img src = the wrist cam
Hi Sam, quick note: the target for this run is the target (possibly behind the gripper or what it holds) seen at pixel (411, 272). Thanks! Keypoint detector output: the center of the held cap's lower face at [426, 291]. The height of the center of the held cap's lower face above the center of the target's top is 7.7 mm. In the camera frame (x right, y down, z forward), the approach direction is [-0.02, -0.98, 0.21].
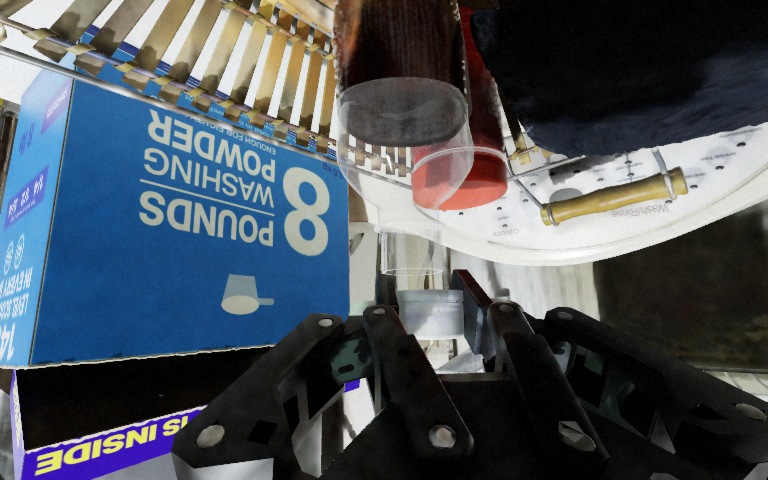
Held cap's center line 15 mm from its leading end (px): [427, 326]
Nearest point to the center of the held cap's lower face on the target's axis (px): [412, 290]
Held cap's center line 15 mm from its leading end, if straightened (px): [428, 326]
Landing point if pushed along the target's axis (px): [426, 273]
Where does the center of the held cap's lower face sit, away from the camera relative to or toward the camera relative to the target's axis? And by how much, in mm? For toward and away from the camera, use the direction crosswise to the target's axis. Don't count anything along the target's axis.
Unclear from this view: probably between 3.0 mm away and 17.0 mm away. A closer look or another angle would help.
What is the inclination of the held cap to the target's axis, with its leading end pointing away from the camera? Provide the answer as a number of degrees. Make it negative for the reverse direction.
-1
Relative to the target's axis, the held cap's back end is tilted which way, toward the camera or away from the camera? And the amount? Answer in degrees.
Away, 1°
